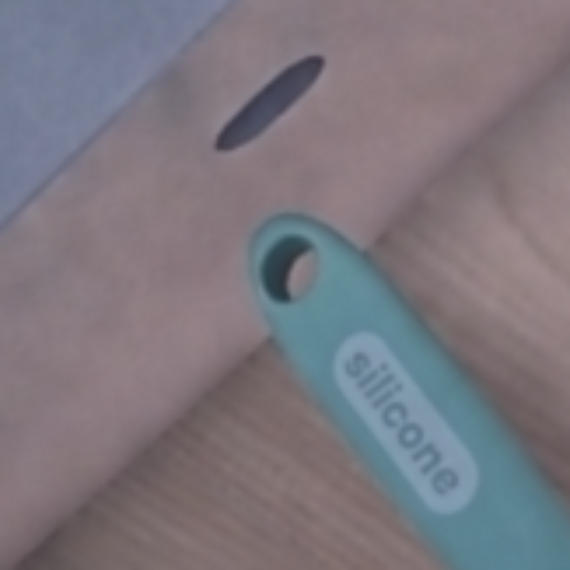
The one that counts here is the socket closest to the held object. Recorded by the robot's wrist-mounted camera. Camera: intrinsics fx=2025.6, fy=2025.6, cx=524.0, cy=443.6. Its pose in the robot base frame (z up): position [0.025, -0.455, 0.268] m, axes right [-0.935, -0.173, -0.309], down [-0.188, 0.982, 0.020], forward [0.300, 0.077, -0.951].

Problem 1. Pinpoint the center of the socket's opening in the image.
(269, 104)

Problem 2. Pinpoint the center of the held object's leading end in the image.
(266, 227)

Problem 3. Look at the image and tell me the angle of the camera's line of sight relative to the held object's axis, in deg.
55°

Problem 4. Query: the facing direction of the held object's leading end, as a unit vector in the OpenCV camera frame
[-0.57, -0.70, 0.43]

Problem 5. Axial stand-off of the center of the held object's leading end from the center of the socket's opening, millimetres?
9.5 mm

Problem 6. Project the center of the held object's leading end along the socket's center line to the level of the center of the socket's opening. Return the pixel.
(218, 164)

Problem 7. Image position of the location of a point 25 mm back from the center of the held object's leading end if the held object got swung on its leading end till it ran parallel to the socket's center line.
(396, 399)

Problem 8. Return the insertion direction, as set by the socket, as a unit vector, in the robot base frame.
[0.76, -0.65, 0.00]

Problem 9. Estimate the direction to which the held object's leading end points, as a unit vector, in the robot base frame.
[0.79, -0.56, -0.25]

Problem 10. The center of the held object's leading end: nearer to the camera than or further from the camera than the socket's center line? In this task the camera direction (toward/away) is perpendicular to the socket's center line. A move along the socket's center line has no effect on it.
Further

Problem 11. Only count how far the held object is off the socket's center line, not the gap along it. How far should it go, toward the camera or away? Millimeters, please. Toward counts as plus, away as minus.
+4.8 mm

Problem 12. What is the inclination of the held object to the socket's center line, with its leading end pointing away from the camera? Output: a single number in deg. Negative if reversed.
15

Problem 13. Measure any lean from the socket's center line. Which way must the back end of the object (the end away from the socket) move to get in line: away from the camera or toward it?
Away from the camera
